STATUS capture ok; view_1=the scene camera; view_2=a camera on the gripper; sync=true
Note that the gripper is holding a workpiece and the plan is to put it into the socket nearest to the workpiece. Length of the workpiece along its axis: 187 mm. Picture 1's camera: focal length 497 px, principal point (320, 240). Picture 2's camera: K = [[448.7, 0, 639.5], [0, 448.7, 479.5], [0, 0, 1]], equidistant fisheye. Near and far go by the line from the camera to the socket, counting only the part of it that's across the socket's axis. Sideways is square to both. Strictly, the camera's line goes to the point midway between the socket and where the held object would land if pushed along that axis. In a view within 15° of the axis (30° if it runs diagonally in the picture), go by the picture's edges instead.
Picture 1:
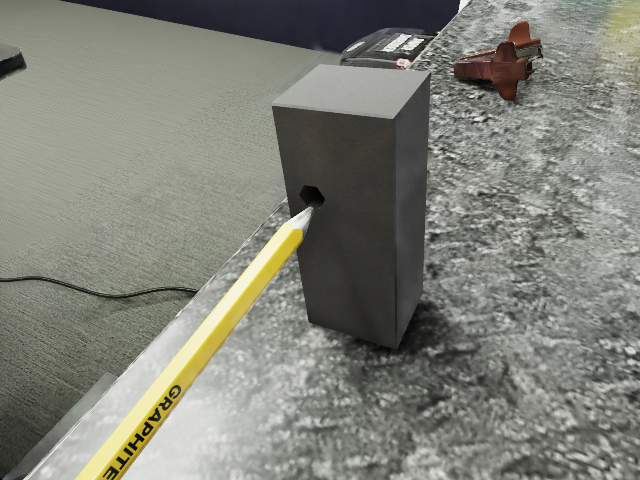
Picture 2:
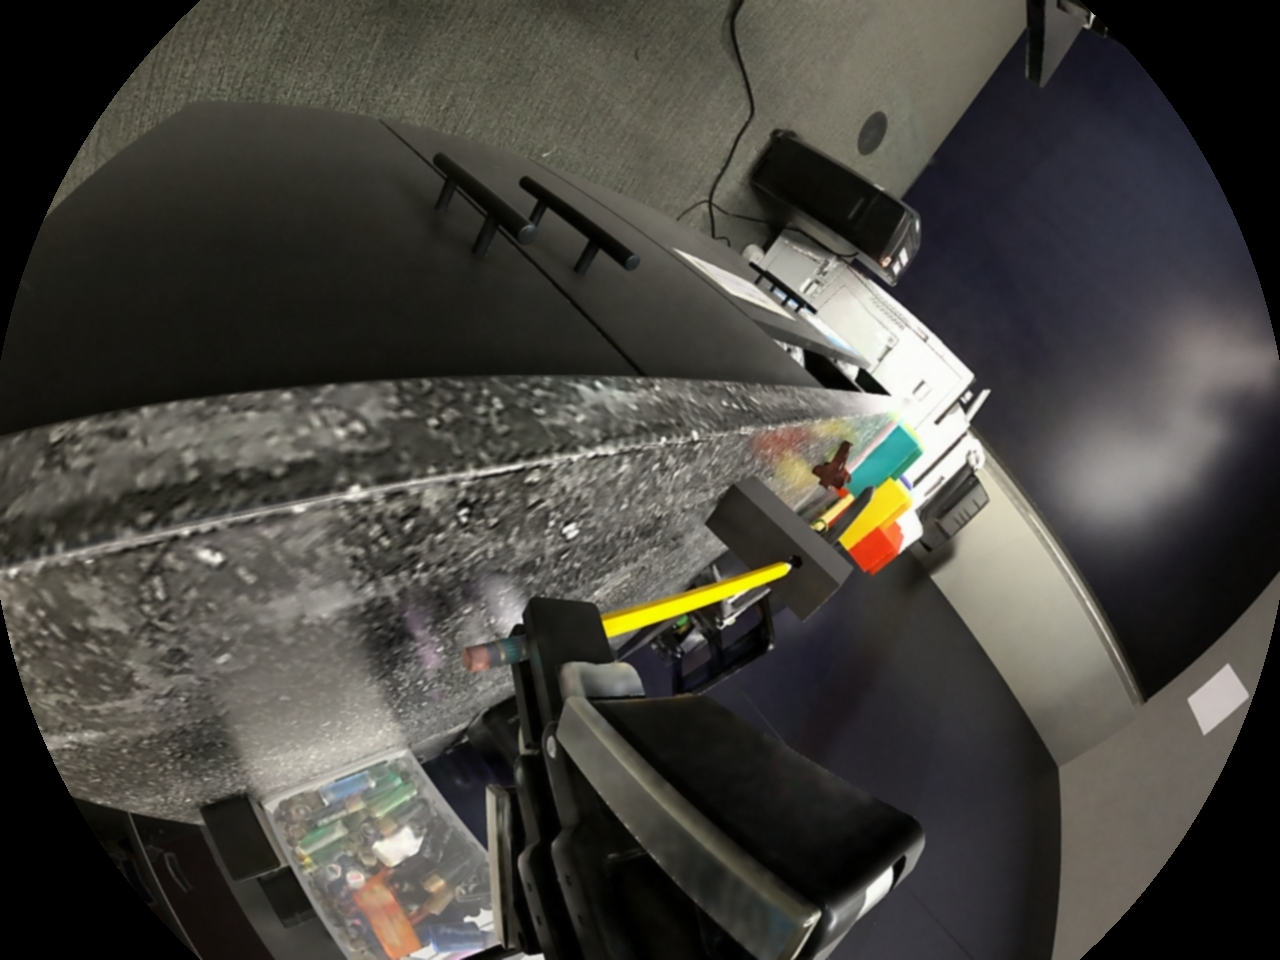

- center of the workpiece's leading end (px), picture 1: (312, 208)
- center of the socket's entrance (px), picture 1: (312, 197)
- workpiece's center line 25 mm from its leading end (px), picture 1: (263, 269)
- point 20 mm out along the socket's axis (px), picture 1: (278, 236)
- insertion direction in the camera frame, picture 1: [0.44, -0.59, 0.67]
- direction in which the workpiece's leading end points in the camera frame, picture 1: [0.50, -0.68, 0.53]
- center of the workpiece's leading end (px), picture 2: (790, 565)
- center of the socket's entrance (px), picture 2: (796, 561)
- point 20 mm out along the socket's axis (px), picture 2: (782, 573)
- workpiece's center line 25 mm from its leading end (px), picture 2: (770, 573)
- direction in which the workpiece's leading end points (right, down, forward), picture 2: [0.69, 0.01, 0.73]
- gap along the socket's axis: 4 mm
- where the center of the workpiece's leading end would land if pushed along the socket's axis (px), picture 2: (792, 563)
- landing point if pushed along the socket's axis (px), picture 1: (318, 200)
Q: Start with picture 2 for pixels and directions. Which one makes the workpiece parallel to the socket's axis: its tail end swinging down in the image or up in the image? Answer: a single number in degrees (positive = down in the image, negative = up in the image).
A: 9
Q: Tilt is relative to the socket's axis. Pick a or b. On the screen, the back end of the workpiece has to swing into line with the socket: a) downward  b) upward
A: a
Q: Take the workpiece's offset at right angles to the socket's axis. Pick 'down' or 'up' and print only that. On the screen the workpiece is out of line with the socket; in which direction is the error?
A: down
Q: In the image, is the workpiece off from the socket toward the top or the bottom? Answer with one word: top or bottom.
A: bottom
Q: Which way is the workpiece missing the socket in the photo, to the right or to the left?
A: It's missing it to the left.
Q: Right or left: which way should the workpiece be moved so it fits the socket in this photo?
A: right
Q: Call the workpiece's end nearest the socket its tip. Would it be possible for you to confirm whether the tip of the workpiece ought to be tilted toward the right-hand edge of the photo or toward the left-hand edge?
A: It ought to be tilted toward the left-hand edge.
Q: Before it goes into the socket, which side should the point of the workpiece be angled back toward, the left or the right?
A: It should be angled back toward the left.
